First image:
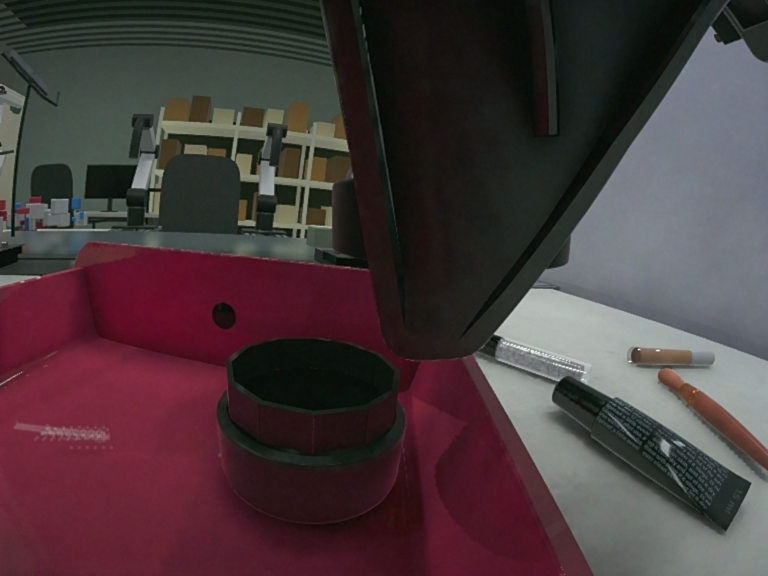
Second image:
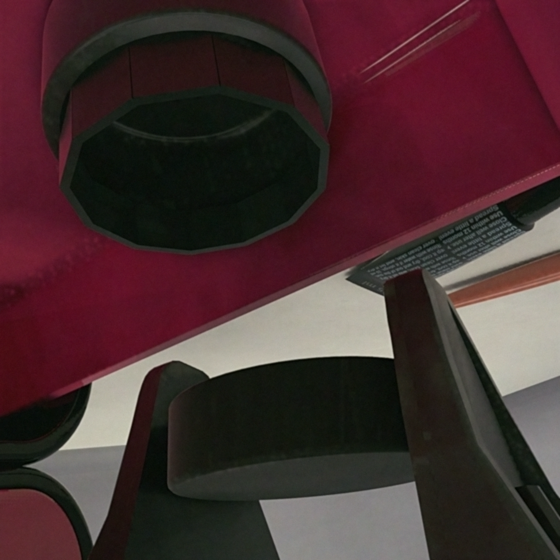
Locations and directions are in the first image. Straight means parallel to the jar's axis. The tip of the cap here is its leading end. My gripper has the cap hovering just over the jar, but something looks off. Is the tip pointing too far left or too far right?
Too far right.
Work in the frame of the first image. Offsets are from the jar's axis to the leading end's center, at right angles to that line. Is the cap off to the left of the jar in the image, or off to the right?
It's off to the right.
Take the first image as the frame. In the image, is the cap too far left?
No
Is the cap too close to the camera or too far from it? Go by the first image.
Too close
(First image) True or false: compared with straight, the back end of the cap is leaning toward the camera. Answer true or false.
true
